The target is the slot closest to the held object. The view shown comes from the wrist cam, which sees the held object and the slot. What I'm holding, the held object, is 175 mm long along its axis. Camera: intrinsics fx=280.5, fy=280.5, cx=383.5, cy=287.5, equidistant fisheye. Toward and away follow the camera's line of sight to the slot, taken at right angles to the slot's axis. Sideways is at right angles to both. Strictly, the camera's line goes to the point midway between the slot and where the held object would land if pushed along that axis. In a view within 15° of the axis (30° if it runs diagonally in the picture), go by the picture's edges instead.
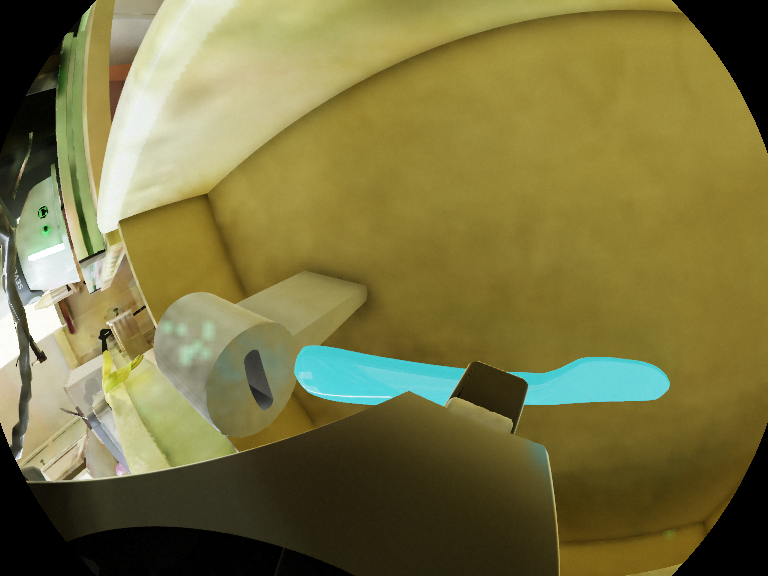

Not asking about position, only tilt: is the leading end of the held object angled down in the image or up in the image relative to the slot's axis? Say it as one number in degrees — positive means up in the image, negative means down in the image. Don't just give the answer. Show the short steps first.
Leading end at [296, 369]
50 mm back along its center line: [429, 387]
If it were straight, that would be at [420, 421]
The difference has a component of 38.1 px up in the image
At about 2.91 px/mm, that's 38.1 / 2.91 = 13.1 mm
Its tail end leans asin(13.1 / 50) = 15° that way, so its leading end points down in the image
Answer: -15
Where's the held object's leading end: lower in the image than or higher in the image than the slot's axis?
higher
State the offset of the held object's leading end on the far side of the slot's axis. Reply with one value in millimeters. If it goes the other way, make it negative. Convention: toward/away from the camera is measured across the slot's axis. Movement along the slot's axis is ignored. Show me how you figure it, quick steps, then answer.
Leading end at [296, 369], slot at [258, 383]
Gap along the axis ≈ 5.7 mm
Pushed straight in, it lands at [285, 364]
Its miss has a component of 15.6 px away from the camera
Scale that way ≈ 1.64 px/mm
Offset = 15.6 / 1.64 = 9.5 mm
Answer: 9.5
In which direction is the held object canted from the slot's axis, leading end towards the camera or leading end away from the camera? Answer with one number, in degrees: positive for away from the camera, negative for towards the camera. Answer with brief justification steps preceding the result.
If it were straight, the held object would be seen about 56° from end-on
It's seen about 67° from end-on
Its tail end leans 67 - 56 = 11° away from the camera, so its leading end points towards the camera
Answer: -11
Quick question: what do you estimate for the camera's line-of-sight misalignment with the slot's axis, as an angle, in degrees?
50 degrees
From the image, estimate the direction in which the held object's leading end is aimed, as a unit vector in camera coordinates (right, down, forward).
[-0.99, -0.08, 0.12]
